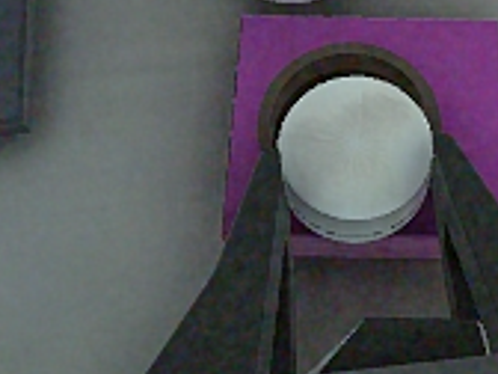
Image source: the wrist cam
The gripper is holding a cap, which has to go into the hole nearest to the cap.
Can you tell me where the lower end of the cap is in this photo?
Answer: [355, 169]
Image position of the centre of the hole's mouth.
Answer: [349, 123]
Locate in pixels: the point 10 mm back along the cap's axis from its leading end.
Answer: [355, 149]
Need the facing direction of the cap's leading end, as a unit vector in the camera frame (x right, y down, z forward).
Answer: [-0.06, 0.42, 0.91]
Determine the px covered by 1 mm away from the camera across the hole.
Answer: 4.8
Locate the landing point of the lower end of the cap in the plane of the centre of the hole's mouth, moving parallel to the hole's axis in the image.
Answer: [355, 178]
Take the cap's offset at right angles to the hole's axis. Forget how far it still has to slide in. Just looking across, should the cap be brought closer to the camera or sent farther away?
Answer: farther away
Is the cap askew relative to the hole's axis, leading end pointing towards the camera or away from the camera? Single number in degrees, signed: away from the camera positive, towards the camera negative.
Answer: 0.4
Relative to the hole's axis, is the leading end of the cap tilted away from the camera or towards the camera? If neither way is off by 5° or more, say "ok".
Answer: ok
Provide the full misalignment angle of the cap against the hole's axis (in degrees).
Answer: 1.5°
